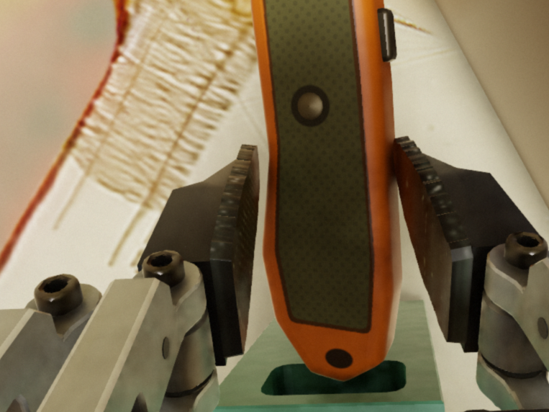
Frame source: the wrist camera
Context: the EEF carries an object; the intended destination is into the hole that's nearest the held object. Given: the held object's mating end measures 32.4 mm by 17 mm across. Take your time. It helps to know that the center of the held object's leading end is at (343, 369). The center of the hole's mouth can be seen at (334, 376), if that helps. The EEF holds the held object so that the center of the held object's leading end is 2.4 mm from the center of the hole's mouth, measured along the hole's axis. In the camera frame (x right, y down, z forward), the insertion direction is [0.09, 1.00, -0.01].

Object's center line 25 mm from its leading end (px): (335, 278)
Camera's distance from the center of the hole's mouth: 15.7 cm
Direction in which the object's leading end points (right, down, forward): [0.08, 0.99, 0.15]
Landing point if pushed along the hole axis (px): (344, 378)
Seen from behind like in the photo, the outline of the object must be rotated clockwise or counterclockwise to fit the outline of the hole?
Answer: counterclockwise
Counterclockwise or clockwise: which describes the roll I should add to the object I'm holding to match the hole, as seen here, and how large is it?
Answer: Counterclockwise, 13.1°.
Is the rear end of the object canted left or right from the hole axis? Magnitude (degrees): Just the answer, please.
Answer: 0.5° right
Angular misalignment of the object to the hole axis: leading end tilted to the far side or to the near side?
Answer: Far side
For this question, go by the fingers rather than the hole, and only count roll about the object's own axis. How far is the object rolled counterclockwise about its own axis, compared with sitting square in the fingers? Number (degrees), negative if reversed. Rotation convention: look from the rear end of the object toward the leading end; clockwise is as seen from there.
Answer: -22.2
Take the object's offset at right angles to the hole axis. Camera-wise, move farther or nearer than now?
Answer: Farther
